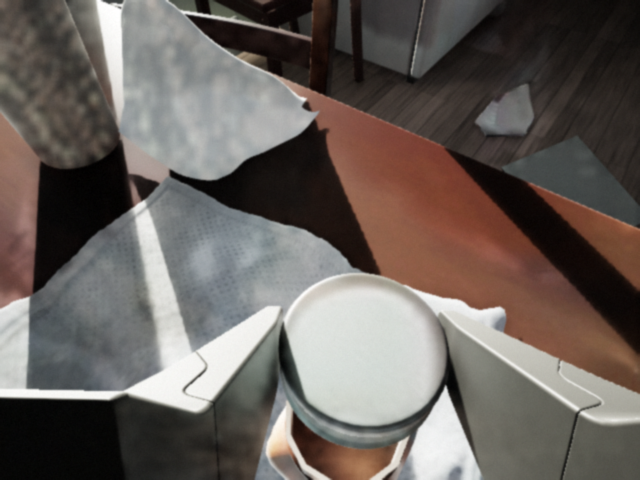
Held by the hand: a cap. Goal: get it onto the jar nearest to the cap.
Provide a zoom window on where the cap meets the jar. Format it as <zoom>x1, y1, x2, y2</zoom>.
<zoom>200, 190, 490, 480</zoom>
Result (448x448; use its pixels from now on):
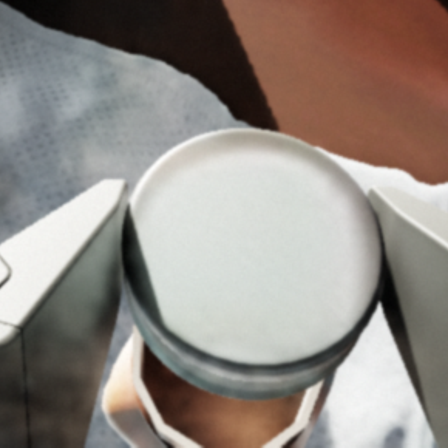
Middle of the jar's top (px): (227, 348)
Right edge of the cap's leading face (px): (369, 297)
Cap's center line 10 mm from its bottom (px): (251, 240)
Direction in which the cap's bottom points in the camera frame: [-0.02, 0.65, 0.76]
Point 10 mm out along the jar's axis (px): (230, 334)
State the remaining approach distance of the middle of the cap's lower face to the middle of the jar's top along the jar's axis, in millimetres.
Can't tell exactly when looking along the axis: about 11 to 25 mm. A side view would settle it.
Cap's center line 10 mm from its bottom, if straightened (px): (250, 244)
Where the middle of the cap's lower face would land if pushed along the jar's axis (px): (239, 297)
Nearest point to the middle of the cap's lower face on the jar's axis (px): (232, 323)
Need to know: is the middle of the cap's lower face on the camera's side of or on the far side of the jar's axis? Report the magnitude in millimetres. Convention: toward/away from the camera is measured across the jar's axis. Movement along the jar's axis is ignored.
Far side, 9.7 mm
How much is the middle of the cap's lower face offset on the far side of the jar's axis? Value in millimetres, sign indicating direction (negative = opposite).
+9.7
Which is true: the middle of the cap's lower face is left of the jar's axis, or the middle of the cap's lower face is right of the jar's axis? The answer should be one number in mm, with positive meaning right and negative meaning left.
+0.4
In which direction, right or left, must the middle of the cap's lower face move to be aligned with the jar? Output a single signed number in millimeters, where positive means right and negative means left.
-0.4
